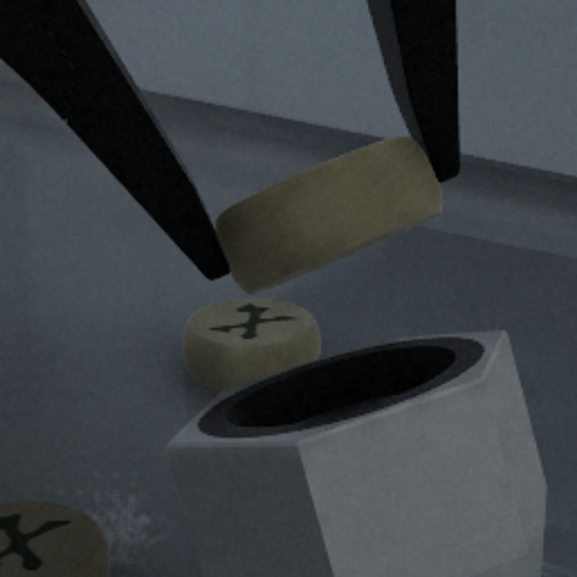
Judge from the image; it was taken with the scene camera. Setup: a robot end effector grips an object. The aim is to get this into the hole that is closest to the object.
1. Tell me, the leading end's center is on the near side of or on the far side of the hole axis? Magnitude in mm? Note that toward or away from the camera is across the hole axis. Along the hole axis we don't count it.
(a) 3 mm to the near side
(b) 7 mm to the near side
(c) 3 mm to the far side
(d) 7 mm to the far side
c

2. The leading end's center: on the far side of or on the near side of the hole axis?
Far side

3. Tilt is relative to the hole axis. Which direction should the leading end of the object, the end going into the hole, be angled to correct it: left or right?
left

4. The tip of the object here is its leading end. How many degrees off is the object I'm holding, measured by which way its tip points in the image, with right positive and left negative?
8°

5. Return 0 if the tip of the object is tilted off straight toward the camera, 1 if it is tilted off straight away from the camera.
0

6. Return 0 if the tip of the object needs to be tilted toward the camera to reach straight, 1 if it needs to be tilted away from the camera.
1

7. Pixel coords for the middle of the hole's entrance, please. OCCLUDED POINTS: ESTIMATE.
[341, 384]

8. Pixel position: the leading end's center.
[345, 253]

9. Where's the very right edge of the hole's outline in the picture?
[455, 353]

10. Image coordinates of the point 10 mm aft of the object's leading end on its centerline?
[321, 196]

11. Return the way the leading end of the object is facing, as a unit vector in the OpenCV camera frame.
[0.40, 0.92, -0.02]

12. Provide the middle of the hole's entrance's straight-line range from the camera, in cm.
25.9 cm

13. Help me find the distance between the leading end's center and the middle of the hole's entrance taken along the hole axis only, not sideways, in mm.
20 mm

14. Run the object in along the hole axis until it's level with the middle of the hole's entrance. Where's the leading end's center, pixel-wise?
[377, 370]

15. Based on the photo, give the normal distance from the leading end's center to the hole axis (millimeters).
7 mm
